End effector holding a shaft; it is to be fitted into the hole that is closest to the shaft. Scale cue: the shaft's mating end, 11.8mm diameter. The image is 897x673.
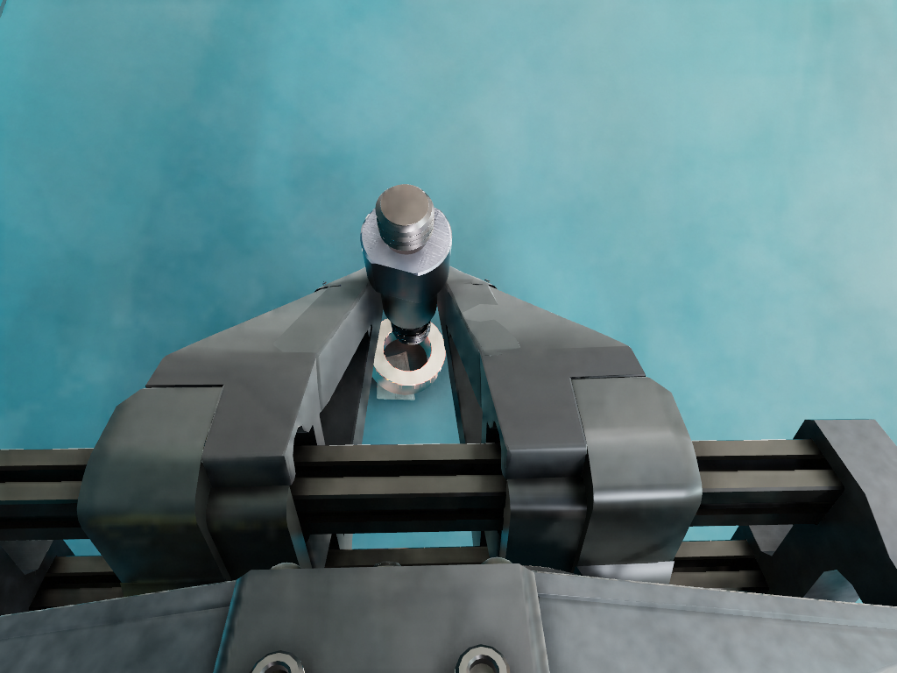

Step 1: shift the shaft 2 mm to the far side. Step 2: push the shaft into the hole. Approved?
No. That move goes the wrong way. Tilt the shaft's top 6° right and 4° to the far side, pivoting on its leading end. Shift the shaft 2 mm to the near side. Then slide it straight in.
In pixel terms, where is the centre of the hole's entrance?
x=407, y=348
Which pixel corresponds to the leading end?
x=411, y=329
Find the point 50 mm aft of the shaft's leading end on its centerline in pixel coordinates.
x=407, y=247
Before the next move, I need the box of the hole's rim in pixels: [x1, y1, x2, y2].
[383, 326, 431, 371]
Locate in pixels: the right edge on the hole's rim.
x=430, y=354
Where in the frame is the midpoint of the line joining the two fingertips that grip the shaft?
x=409, y=279
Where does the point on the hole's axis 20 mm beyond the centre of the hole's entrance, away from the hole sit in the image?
x=414, y=322
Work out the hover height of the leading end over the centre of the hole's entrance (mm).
11 mm
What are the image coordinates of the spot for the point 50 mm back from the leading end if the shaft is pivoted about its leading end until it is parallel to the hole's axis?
x=434, y=240
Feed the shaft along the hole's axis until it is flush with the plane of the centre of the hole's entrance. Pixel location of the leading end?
x=408, y=343
